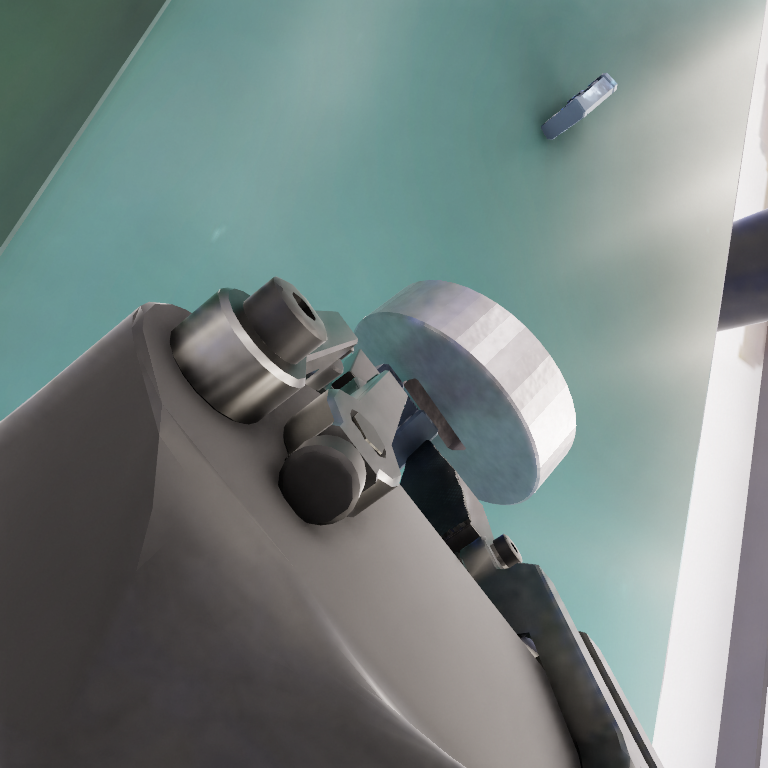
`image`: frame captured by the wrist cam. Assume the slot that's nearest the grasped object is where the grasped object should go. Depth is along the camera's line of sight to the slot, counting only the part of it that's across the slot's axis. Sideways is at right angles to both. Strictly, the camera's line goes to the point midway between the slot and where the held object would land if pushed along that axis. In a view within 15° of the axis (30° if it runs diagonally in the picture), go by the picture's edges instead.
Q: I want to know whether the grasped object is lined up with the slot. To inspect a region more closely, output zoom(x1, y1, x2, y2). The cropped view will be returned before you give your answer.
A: zoom(320, 280, 530, 490)
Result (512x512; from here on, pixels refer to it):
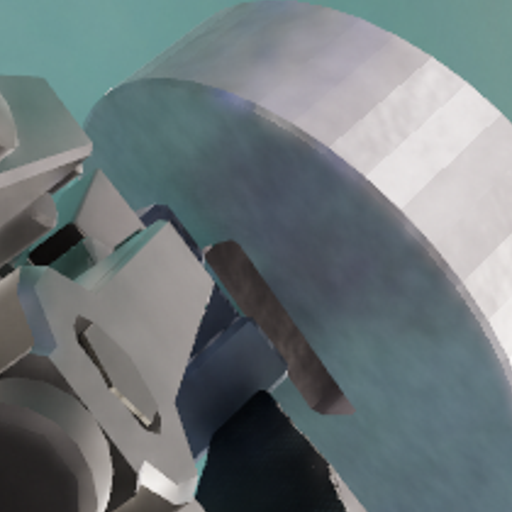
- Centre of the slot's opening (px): (277, 330)
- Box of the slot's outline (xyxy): [197, 238, 358, 415]
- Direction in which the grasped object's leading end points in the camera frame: [0.72, -0.62, 0.31]
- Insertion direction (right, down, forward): [0.69, -0.59, 0.43]
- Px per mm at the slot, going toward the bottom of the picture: 7.2
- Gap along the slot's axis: 4.0 mm
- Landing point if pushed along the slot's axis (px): (236, 270)
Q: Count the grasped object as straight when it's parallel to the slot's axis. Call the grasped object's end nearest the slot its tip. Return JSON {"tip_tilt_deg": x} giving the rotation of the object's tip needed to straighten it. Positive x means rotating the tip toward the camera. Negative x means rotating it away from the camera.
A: {"tip_tilt_deg": -7}
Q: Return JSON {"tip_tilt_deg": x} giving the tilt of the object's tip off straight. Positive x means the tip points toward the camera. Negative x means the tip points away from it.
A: {"tip_tilt_deg": 7}
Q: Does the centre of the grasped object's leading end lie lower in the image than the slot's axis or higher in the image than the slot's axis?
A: Higher
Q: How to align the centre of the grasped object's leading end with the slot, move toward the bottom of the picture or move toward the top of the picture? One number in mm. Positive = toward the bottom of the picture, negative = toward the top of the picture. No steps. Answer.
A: 10.0
